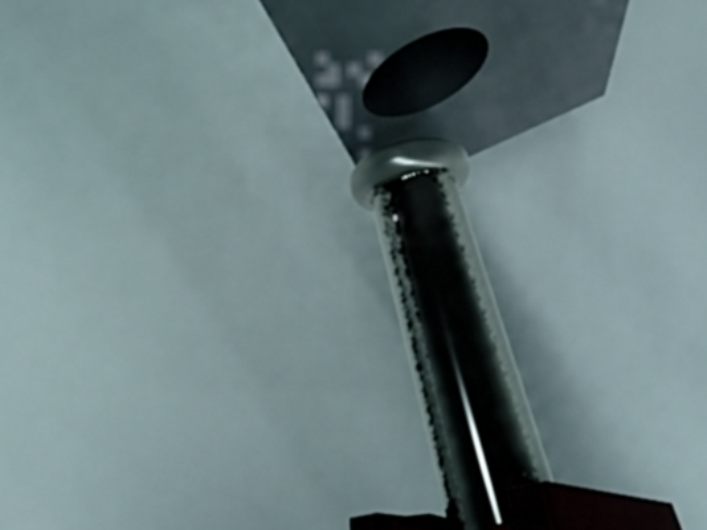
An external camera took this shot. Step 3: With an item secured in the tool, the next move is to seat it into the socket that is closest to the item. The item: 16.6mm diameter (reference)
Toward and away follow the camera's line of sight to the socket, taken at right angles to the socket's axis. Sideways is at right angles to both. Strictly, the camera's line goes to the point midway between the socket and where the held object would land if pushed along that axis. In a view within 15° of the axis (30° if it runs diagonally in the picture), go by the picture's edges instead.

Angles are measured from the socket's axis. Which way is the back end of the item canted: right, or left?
It's canted left.
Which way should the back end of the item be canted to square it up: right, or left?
It should be canted right.
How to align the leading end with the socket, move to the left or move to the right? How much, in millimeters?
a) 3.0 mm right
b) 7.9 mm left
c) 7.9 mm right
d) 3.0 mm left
c
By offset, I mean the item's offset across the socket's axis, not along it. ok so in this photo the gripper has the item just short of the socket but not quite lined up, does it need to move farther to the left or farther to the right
farther to the right
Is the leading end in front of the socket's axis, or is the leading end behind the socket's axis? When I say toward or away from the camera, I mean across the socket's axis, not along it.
Behind
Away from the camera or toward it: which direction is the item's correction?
Toward the camera.
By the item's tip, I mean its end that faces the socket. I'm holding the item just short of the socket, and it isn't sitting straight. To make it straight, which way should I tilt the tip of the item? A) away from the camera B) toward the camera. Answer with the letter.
B
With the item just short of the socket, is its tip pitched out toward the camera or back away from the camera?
Back away from the camera
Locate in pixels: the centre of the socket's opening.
(425, 75)
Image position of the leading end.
(406, 166)
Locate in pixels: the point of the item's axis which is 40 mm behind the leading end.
(497, 490)
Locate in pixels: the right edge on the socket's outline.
(487, 43)
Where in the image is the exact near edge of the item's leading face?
(390, 141)
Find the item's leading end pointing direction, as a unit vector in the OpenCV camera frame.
[-0.15, -0.84, 0.51]
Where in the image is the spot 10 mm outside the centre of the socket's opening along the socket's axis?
(459, 136)
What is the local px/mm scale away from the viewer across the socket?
3.7
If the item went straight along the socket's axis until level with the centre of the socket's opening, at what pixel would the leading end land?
(385, 124)
